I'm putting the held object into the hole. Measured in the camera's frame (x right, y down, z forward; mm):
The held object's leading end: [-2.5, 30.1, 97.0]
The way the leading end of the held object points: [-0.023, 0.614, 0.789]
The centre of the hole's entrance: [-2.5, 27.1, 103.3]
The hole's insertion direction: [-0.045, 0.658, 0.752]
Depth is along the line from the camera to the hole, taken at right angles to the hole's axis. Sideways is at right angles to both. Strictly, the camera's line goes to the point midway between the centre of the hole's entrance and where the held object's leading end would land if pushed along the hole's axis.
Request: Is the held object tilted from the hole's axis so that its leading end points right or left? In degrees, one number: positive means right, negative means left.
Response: +1

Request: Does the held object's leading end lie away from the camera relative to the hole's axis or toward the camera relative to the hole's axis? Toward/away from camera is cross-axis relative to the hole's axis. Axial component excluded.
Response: Toward

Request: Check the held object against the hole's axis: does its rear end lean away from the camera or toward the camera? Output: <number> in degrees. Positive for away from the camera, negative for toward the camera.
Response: -3
